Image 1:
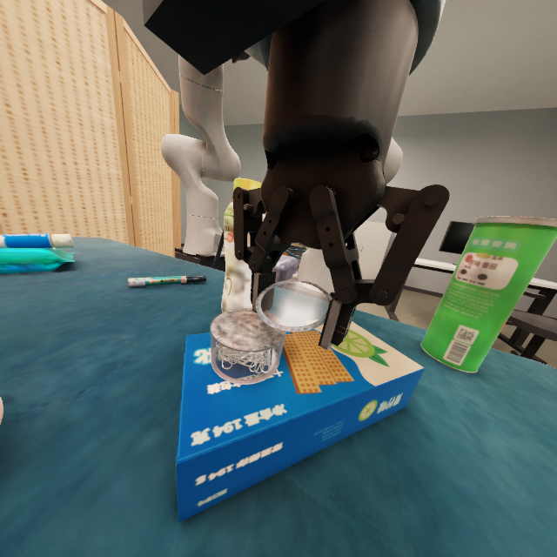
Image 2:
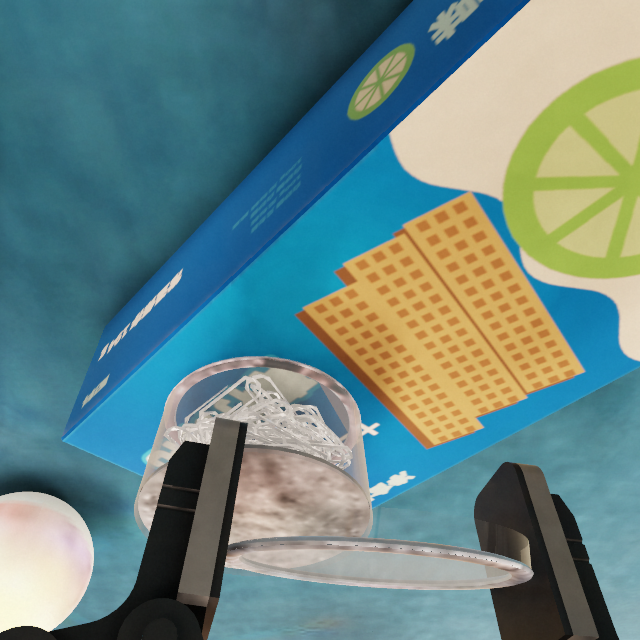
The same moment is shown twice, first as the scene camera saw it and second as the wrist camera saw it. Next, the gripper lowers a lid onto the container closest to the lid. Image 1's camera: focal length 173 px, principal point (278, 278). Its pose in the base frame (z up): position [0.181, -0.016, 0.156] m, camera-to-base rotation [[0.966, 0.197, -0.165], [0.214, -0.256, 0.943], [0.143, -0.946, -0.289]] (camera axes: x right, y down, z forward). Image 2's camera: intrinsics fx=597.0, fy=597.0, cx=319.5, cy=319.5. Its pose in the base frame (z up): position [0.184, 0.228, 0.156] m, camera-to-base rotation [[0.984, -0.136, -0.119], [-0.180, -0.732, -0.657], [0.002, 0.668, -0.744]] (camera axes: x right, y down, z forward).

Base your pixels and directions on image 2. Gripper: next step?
Tilt the lid's back end 4° right and 19° toward the camera, pivoting on its leading end. Shift the lid 26.4 mm left and 21.4 mm away from the camera. Then guide it straight on.
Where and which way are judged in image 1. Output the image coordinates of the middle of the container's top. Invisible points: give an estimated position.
(249, 325)
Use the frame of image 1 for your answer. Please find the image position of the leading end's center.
(293, 306)
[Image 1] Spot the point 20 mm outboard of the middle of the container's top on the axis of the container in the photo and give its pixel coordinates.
(252, 302)
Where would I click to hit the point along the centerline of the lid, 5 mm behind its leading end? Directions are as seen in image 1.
(293, 301)
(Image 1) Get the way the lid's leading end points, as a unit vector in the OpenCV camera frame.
[0.06, 0.84, 0.54]
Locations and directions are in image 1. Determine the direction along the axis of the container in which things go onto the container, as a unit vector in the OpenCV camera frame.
[-0.14, 0.95, 0.29]
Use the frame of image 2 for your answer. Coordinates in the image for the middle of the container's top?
(255, 517)
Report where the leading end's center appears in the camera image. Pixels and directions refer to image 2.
(373, 538)
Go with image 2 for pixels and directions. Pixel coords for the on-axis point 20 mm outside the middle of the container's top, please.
(248, 599)
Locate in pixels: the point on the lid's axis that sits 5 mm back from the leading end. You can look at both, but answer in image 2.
(372, 564)
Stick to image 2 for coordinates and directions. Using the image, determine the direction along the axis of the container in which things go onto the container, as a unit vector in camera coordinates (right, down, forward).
[0.00, -0.67, 0.74]
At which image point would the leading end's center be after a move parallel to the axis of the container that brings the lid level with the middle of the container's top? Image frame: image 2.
(367, 468)
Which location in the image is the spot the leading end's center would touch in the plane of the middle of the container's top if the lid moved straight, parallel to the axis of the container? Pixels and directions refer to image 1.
(290, 324)
